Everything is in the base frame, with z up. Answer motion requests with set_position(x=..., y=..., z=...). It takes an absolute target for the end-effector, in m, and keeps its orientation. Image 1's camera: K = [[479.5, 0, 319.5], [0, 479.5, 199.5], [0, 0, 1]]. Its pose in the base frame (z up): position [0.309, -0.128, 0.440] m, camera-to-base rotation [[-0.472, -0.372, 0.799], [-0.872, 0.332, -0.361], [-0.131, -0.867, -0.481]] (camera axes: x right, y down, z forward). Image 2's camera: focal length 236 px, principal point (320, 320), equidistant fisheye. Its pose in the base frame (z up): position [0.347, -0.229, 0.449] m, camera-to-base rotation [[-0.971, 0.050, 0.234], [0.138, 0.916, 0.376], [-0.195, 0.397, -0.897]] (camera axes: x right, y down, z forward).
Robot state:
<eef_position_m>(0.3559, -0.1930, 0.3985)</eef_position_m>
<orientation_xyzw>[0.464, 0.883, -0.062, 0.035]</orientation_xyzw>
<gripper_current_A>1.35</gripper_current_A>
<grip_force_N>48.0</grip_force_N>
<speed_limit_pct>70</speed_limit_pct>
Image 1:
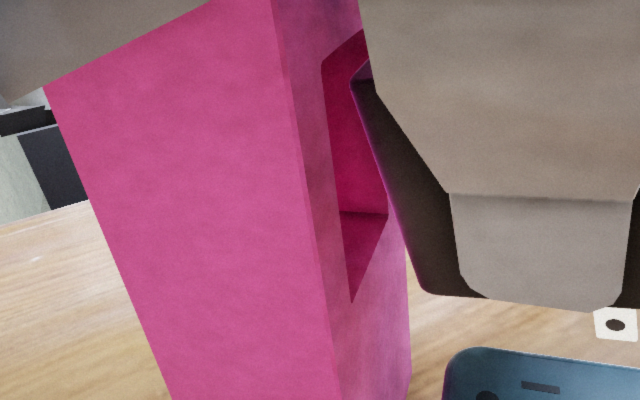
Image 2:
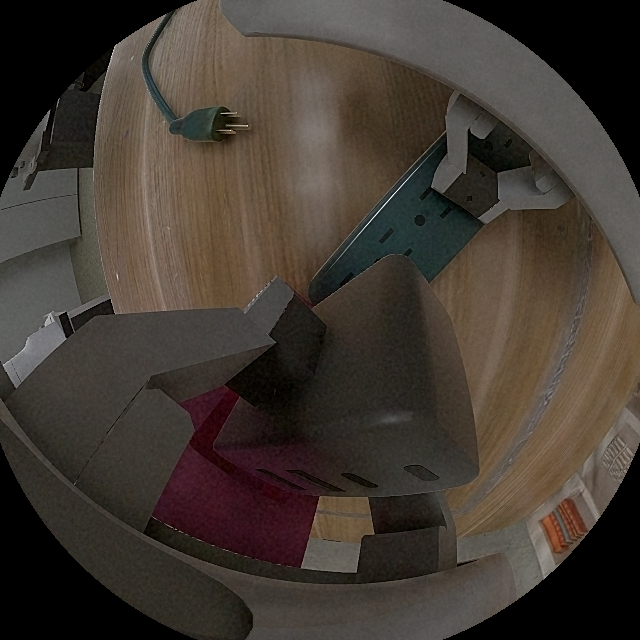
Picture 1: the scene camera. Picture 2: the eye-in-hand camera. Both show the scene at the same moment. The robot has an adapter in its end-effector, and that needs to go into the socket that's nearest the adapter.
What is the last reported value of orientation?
[0.464, 0.883, -0.062, 0.035]

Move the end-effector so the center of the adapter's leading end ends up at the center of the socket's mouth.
set_position(x=0.3621, y=-0.1875, z=0.3983)
